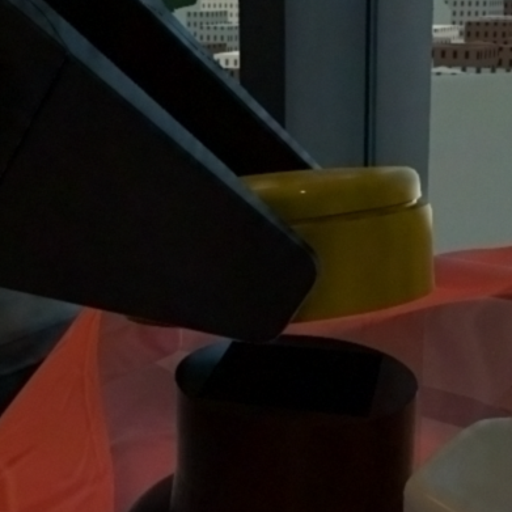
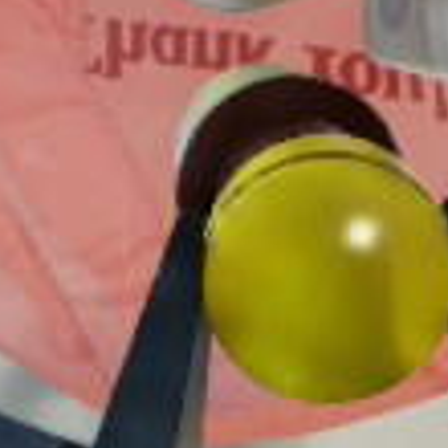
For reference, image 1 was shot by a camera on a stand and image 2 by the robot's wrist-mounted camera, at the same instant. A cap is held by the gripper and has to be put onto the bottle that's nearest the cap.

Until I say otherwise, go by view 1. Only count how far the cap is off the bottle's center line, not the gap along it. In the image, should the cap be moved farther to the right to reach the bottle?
Yes

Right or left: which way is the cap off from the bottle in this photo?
It's off to the left.

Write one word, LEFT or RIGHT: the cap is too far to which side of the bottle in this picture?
LEFT

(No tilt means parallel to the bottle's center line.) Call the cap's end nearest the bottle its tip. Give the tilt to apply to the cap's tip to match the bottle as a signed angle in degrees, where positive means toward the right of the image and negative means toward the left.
-6.6°

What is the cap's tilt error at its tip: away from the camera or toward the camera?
The tip is off by 8.5° toward the camera.

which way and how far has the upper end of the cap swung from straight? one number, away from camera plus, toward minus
+8.5°
